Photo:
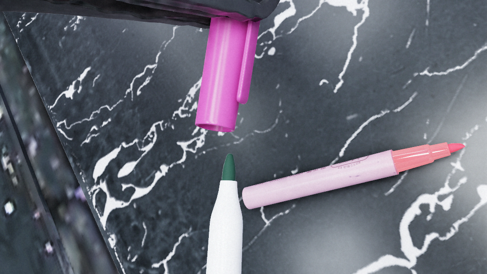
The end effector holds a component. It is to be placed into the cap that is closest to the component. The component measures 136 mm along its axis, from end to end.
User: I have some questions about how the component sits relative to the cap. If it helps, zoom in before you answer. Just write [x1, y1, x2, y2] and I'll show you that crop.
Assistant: [80, 44, 310, 274]
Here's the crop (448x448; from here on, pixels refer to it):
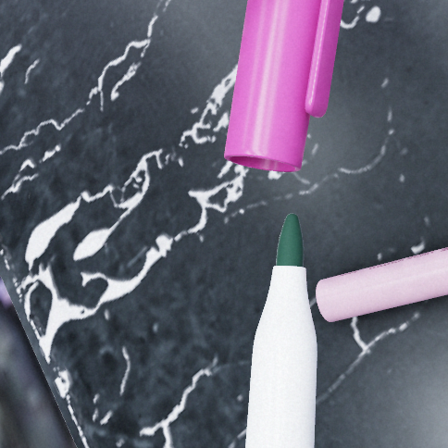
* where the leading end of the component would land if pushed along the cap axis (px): (300, 158)
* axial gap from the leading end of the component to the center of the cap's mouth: 7 mm

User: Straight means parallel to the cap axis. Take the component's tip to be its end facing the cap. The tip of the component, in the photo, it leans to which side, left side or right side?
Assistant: left
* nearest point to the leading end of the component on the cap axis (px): (254, 214)
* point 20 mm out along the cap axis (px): (239, 308)
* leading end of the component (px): (292, 213)
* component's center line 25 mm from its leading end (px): (281, 415)
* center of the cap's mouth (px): (262, 163)
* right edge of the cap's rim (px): (295, 169)

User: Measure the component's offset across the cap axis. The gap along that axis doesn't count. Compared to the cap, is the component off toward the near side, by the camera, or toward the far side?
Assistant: Toward the near side, 9 mm.
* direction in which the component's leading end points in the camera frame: [0.05, -0.99, 0.16]
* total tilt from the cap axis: 6°
